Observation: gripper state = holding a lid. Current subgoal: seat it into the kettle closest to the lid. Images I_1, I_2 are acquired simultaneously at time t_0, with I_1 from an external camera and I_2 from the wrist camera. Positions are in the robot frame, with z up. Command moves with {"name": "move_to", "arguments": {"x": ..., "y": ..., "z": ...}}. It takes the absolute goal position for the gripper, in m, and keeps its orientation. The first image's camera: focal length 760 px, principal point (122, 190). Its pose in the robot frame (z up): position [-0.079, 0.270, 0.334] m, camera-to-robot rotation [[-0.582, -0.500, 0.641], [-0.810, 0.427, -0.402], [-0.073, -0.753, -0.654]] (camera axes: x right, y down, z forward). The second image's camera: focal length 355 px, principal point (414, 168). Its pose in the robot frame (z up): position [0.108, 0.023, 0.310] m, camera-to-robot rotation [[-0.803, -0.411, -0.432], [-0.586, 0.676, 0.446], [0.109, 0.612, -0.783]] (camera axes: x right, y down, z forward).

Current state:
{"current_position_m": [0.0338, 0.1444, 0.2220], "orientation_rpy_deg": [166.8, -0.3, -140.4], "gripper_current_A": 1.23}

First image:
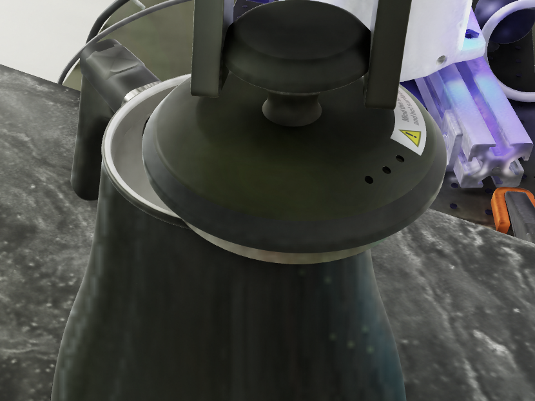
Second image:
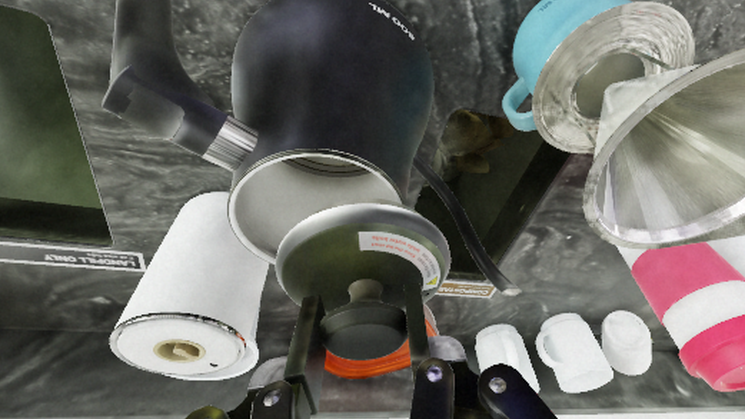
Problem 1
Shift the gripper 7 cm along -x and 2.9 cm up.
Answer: {"name": "move_to", "arguments": {"x": -0.0362, "y": 0.1444, "z": 0.2510}}
